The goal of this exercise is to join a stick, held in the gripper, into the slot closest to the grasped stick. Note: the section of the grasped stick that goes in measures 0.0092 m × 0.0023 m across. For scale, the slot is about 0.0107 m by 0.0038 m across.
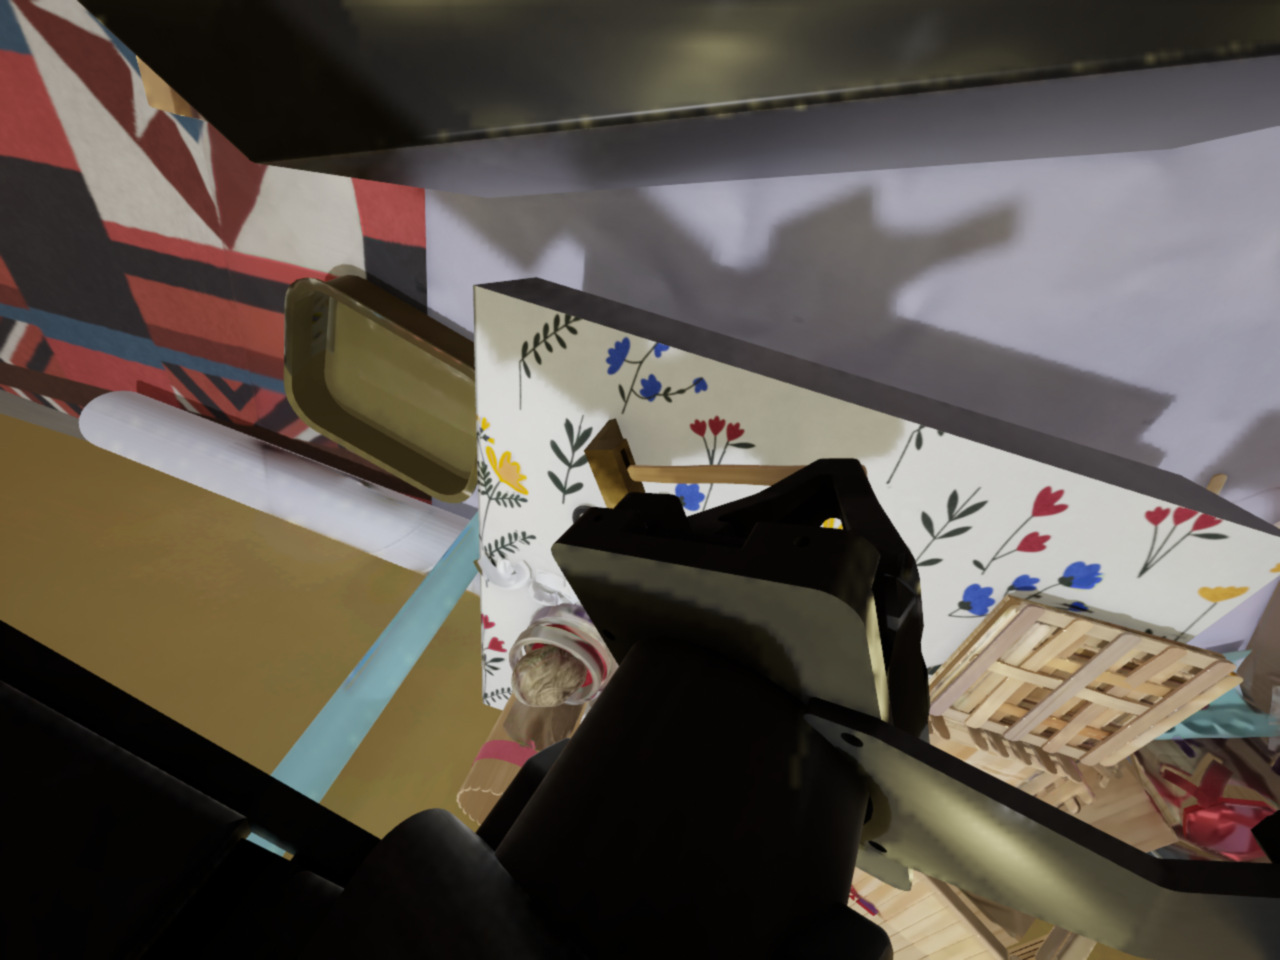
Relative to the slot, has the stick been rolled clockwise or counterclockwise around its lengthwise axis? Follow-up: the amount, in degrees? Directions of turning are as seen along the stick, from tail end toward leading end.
5° counterclockwise
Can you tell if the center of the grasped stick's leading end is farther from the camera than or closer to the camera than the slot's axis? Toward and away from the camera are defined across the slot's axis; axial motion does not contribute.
closer
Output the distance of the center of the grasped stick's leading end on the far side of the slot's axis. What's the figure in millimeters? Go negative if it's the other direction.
-2.0
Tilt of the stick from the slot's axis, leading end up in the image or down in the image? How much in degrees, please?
0°
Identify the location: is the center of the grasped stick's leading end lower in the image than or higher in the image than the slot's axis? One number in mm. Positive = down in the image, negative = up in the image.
7.8
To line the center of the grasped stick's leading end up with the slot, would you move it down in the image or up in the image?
up
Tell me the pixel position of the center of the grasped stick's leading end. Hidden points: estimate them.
(630, 473)
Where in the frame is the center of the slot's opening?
(625, 458)
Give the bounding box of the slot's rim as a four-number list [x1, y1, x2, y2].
[620, 448, 630, 469]
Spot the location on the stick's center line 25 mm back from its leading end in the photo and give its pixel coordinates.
(668, 473)
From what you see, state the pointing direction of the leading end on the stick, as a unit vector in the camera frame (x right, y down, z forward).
[-0.77, -0.02, 0.64]
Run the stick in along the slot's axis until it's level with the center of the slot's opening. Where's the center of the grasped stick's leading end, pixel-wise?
(623, 473)
